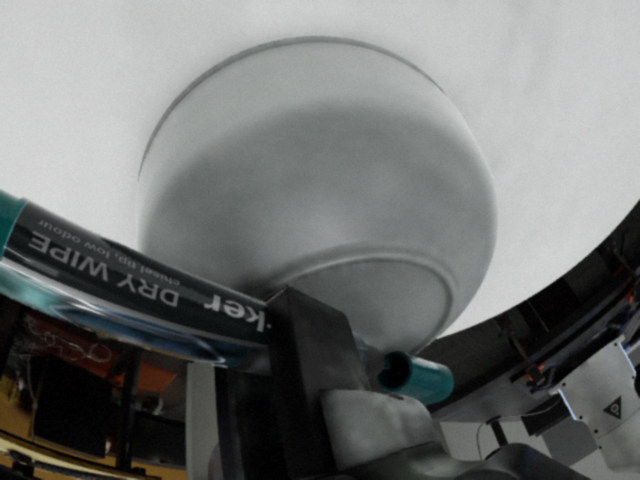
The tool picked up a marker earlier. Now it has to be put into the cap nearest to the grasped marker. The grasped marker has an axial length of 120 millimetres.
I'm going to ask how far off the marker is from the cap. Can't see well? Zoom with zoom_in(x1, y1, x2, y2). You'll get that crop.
zoom_in(350, 320, 450, 420)
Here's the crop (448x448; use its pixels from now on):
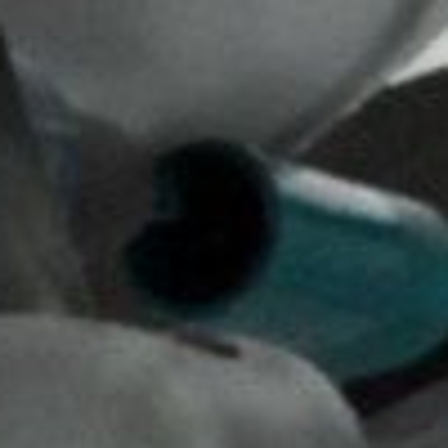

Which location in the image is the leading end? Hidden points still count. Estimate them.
(162, 200)

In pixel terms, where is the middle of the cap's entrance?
(195, 229)

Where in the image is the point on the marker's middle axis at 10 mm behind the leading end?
(97, 188)

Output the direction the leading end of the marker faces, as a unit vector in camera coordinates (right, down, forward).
[0.64, 0.40, 0.66]

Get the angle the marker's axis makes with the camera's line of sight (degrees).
29°

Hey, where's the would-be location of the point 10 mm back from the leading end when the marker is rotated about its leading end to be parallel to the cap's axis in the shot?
(90, 174)

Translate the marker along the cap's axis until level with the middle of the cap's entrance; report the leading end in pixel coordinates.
(226, 223)

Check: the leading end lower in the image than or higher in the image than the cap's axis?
Higher

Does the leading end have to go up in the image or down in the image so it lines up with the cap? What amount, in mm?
Down, 1.4 mm

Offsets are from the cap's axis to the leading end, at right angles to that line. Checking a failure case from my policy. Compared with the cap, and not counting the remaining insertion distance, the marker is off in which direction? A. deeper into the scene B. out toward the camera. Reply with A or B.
B

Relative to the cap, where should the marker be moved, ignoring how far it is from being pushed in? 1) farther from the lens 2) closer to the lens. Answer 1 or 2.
1

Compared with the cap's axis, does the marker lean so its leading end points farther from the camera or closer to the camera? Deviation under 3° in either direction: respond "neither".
Farther

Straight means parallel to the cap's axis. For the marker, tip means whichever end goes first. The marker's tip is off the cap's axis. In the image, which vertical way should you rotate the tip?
Down

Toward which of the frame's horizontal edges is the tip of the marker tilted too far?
Toward the top edge
